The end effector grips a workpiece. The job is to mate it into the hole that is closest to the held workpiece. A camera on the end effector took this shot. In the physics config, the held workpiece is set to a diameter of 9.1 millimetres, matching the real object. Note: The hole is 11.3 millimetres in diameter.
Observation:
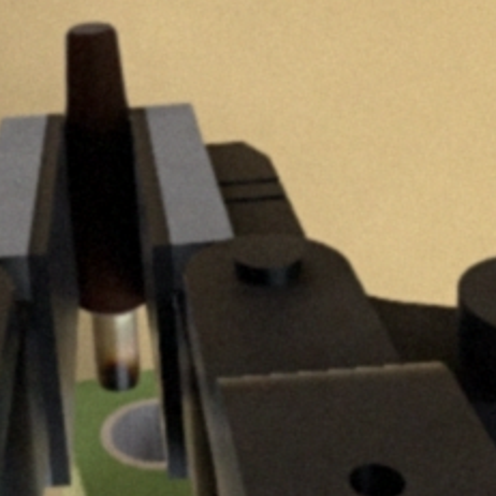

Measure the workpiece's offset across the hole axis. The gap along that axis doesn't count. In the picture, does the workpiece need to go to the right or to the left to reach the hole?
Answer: It needs to go to the right.
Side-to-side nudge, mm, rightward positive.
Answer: 4 mm
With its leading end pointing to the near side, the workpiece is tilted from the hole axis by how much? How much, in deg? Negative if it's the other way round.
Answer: 0
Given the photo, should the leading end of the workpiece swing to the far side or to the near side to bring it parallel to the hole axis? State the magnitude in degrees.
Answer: 0 degrees
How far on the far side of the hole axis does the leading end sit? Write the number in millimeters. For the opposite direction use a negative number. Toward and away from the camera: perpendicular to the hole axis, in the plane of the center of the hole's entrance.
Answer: +2
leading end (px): (118, 379)
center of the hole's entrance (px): (158, 431)
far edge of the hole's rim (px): (155, 403)
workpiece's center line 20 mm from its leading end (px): (106, 225)
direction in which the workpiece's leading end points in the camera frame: [0.09, 0.95, 0.30]
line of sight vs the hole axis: 54 degrees
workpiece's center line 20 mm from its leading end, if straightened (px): (106, 226)
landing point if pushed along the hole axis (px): (122, 424)
